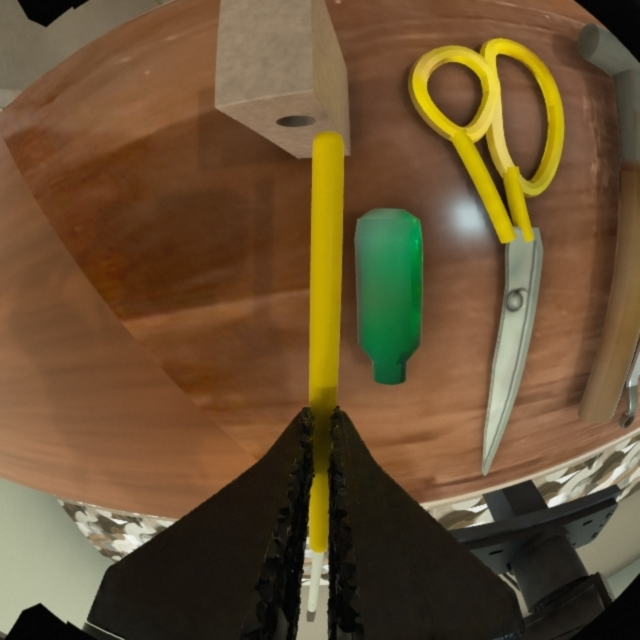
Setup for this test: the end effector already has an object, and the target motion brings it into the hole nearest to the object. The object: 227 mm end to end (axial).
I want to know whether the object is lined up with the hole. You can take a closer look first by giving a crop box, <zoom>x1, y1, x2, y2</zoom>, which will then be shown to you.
<zoom>230, 50, 430, 250</zoom>
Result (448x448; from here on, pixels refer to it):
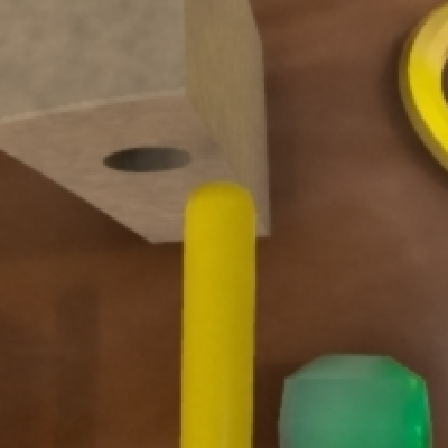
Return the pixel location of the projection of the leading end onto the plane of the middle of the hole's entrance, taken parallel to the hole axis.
(219,141)
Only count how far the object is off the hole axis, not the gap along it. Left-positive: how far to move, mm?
9 mm
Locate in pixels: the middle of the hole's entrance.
(148,160)
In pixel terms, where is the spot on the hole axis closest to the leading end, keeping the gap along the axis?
(149,202)
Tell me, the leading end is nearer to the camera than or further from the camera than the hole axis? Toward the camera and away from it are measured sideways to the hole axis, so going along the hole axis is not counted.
nearer
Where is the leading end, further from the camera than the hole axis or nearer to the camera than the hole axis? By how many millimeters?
7 mm nearer
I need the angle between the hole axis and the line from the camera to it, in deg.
72
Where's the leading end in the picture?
(221,186)
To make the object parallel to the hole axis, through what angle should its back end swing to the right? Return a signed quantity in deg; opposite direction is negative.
3
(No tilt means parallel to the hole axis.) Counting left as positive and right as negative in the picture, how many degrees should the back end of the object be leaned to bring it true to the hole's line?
-3°
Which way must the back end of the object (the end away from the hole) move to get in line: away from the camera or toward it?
Away from the camera
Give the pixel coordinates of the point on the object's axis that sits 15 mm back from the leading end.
(217,309)
